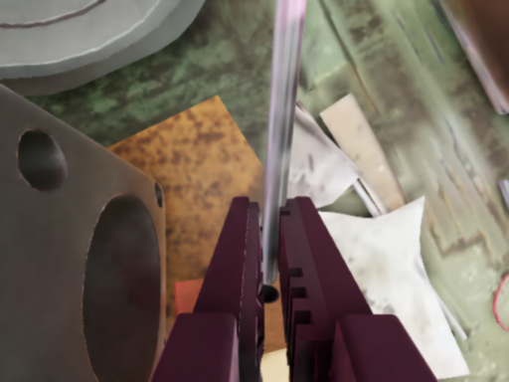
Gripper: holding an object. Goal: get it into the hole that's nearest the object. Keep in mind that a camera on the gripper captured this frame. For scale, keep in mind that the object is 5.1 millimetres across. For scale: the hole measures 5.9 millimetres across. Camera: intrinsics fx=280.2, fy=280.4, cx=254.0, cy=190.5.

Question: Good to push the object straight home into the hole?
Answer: Not yet. Swing the object's back end 3 degrees to the far side, pivoting on its leading end. Then guide it straight in.

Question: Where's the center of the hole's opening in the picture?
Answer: (266, 293)

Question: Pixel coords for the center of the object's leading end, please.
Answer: (268, 278)

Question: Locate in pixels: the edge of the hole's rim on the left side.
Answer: (255, 292)

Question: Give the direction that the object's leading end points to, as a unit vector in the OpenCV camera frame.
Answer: [-0.04, 0.90, 0.43]

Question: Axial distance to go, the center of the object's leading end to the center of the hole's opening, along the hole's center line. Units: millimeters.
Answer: 4.5 mm

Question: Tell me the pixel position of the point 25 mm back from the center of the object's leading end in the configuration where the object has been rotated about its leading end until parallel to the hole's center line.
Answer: (275, 188)

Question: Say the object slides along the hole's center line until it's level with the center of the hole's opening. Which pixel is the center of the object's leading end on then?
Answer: (267, 292)
